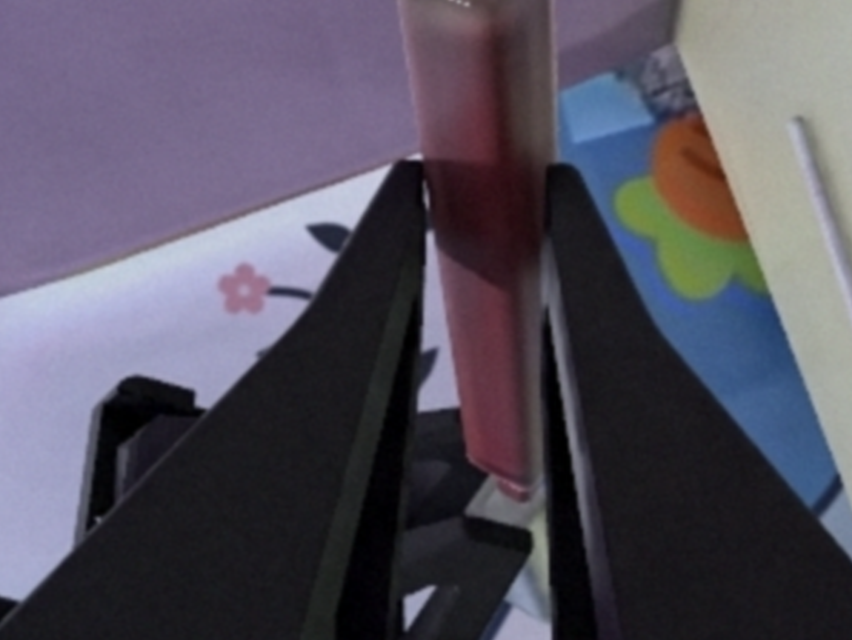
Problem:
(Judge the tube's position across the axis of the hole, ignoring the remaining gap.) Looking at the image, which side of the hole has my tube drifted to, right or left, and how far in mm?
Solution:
Right, 3 mm
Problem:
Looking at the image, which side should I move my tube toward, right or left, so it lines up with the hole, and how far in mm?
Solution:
Left, 3 mm
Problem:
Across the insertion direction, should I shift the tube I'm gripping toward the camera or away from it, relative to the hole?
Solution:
I should shift it away from the camera.
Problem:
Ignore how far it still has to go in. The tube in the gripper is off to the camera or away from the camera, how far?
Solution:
To the camera, 5 mm.
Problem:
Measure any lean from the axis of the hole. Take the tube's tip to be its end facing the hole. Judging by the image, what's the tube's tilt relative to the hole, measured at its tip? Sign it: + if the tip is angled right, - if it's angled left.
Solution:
-7°
